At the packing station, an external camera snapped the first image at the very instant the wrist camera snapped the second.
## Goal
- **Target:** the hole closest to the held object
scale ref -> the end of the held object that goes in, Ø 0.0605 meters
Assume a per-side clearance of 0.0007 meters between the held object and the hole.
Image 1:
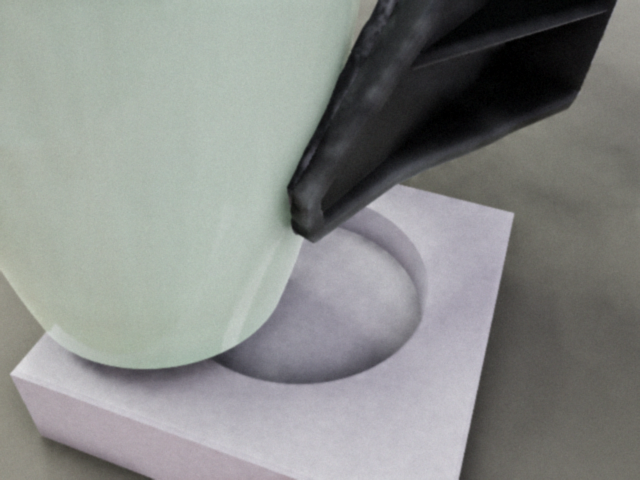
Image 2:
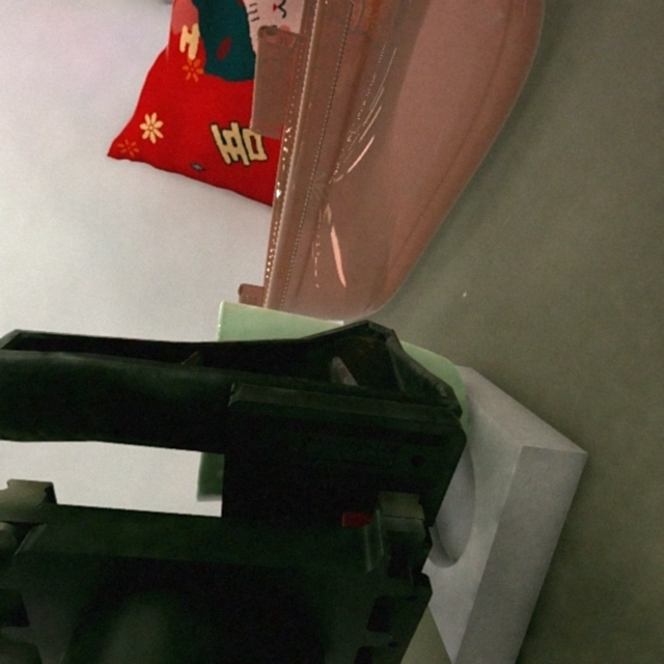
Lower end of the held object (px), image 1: (163, 277)
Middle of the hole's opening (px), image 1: (299, 273)
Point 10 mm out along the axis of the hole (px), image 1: (299, 243)
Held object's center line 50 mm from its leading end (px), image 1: (141, 72)
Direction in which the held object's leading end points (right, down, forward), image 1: [-0.08, 0.77, 0.63]
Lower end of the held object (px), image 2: (436, 416)
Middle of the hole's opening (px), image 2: (439, 489)
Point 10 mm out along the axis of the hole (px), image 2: (418, 486)
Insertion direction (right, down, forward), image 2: [0.97, 0.16, 0.17]
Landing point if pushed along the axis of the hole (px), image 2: (442, 417)
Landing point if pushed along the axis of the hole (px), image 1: (165, 286)
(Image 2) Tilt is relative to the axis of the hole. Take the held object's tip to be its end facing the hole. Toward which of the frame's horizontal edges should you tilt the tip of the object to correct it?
Toward the bottom edge
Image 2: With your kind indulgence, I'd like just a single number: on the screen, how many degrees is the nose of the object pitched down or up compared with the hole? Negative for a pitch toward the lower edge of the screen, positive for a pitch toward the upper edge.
+3°
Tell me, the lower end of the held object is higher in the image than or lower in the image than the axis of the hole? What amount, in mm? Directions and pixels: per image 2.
Higher, 31 mm
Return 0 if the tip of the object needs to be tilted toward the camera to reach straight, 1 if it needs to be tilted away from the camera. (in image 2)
0
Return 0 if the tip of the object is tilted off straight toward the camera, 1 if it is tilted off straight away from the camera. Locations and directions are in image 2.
1
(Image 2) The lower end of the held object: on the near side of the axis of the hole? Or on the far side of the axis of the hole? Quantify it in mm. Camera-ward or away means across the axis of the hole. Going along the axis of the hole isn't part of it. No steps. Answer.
Far side, 1 mm
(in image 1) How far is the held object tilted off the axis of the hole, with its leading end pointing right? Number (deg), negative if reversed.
-3
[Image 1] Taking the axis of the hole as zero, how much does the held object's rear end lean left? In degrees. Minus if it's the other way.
-3
